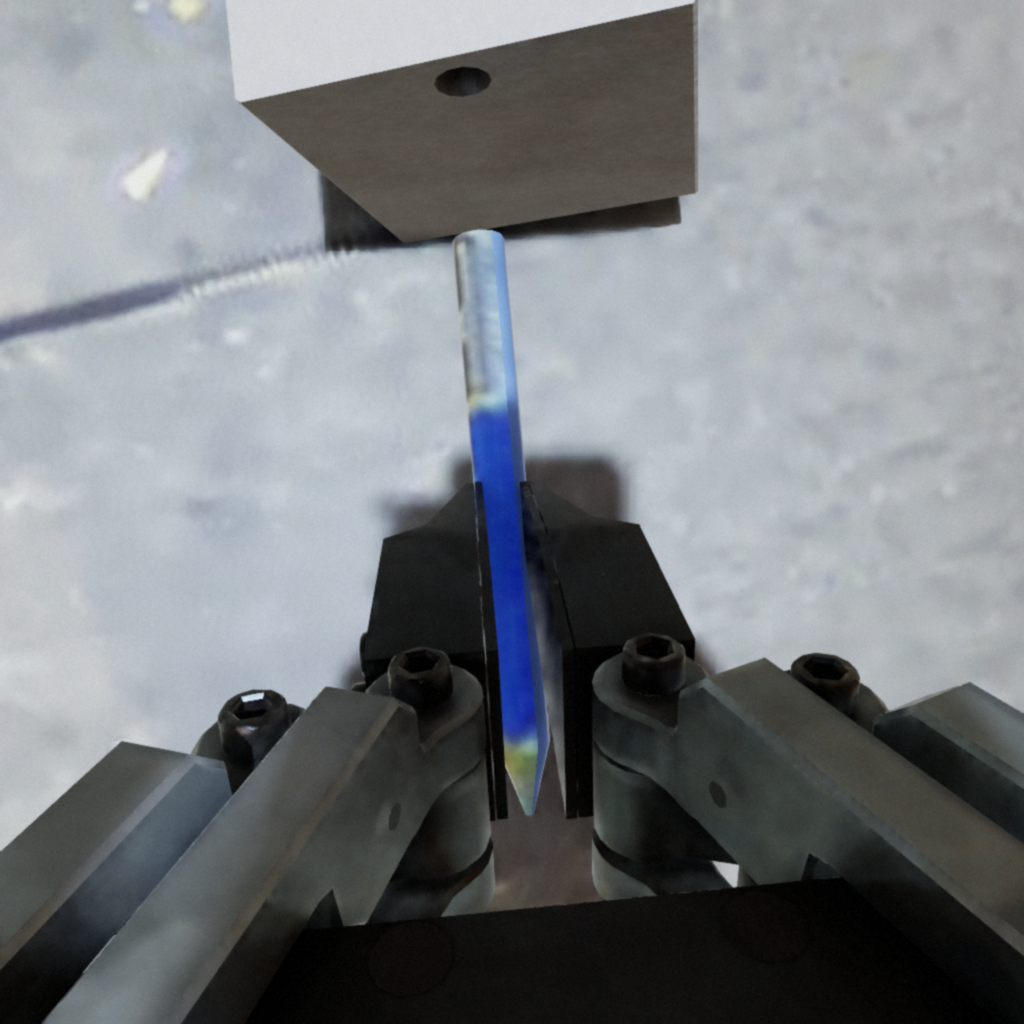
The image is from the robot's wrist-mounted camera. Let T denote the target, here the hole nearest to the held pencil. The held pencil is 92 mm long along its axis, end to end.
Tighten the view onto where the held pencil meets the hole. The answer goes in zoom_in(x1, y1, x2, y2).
zoom_in(340, 10, 770, 440)
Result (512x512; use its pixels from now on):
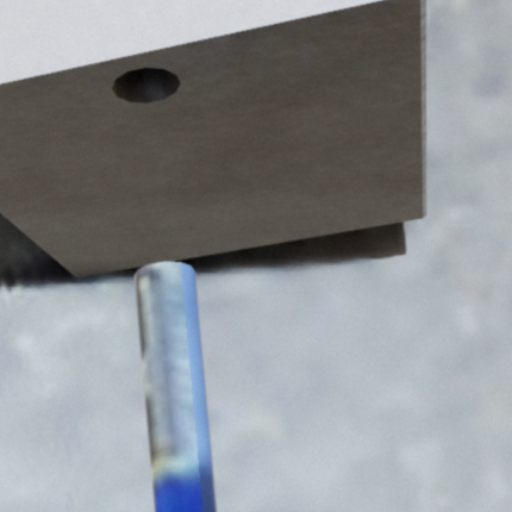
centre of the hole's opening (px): [146, 86]
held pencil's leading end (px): [164, 273]
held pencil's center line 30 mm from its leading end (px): [184, 491]
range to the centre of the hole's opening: 15.2 cm
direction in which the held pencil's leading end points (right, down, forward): [-0.09, -0.99, 0.07]
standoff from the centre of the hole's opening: 24.8 mm
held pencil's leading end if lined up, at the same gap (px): [163, 269]
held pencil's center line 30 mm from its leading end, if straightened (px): [185, 492]
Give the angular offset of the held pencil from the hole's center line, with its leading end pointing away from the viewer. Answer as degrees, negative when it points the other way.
4
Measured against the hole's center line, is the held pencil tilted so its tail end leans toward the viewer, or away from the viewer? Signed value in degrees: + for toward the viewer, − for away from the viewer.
4
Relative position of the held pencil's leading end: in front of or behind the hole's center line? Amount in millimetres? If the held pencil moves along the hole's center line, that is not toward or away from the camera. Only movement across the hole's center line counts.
behind, 1.8 mm
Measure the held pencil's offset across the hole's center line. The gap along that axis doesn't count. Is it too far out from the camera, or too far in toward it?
Too far out from the camera, 1.8 mm.
